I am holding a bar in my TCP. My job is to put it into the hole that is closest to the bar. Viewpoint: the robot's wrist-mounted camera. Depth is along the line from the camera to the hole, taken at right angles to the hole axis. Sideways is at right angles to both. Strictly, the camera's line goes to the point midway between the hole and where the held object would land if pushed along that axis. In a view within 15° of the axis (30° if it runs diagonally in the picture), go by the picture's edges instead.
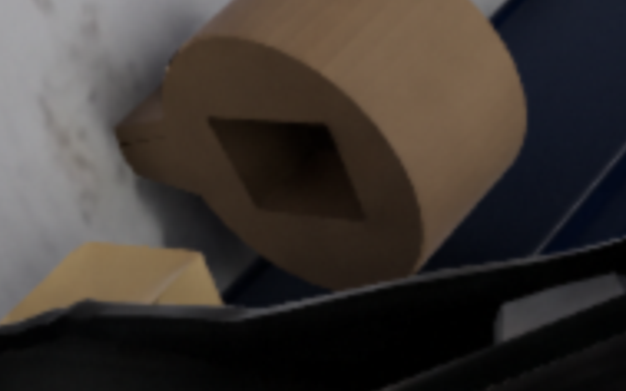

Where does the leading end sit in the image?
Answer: [169, 292]
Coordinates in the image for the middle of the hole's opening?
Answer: [286, 168]
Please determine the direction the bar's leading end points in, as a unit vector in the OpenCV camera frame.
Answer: [0.63, -0.56, 0.53]
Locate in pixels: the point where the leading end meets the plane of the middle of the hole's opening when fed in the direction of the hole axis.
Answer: [319, 139]
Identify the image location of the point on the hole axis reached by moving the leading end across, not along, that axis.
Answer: [139, 318]
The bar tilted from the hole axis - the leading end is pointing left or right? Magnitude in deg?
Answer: Left, 0.5°
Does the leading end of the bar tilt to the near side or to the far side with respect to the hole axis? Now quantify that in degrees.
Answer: Far side, 0.7°
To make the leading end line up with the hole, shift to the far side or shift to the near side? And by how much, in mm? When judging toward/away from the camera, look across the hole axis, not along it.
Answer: Far side, 9.9 mm
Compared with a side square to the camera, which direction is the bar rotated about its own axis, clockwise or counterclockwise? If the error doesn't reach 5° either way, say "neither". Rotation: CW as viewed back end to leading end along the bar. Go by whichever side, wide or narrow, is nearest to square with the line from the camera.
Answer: Clockwise
